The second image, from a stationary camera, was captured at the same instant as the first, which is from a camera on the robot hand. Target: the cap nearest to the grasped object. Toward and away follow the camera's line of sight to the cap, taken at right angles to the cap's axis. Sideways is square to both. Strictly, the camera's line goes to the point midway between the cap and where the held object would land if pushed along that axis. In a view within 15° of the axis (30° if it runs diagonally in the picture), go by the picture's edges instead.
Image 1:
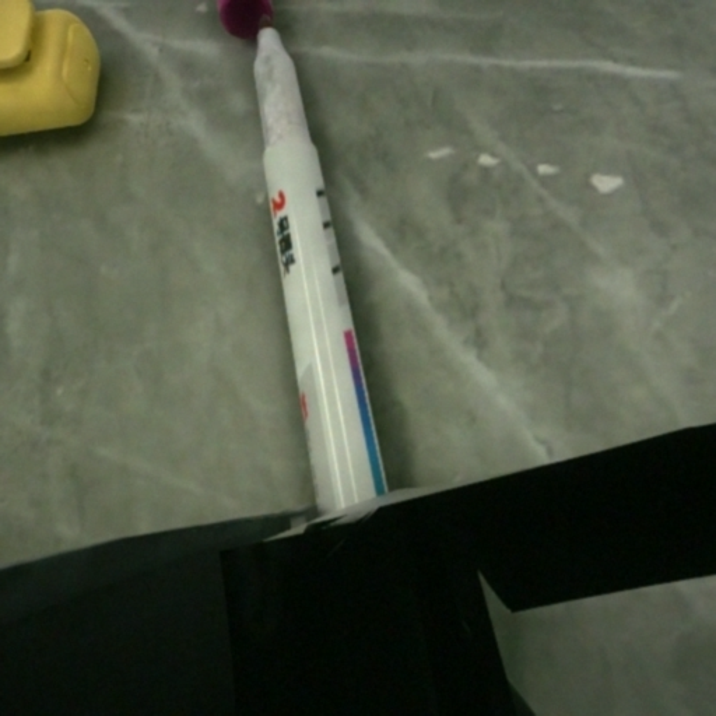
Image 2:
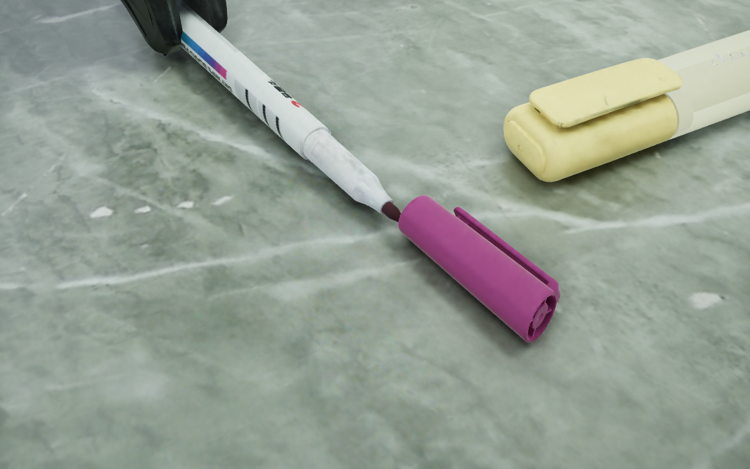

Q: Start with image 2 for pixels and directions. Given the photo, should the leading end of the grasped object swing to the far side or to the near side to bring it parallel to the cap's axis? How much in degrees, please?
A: near side, 1°

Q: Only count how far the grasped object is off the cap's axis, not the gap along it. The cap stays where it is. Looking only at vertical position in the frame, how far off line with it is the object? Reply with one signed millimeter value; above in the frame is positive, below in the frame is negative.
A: -3.2 mm

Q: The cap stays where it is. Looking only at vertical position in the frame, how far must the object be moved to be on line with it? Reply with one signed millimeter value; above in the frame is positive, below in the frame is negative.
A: +3.2 mm

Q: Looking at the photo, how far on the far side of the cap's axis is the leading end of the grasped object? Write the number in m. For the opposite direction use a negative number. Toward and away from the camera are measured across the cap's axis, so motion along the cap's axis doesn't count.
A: -0.0015

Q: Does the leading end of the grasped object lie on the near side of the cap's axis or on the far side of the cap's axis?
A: near side

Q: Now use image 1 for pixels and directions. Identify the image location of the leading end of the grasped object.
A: [264, 16]

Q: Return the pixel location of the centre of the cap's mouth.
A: [246, 16]

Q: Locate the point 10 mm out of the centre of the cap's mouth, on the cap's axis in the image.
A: [254, 54]

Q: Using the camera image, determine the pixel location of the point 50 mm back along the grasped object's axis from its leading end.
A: [302, 225]

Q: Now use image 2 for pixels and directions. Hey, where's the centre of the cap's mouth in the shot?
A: [415, 214]

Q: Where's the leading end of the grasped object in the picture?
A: [401, 220]

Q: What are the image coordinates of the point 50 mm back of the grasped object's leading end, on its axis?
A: [284, 115]

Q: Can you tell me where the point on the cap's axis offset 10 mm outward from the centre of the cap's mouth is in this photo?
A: [388, 192]

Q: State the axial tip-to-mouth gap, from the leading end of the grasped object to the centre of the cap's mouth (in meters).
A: 0.0009 m

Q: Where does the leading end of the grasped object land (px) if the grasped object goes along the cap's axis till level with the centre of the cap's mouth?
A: [404, 222]

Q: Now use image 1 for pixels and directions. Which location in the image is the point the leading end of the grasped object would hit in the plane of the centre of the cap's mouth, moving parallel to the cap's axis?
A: [263, 13]
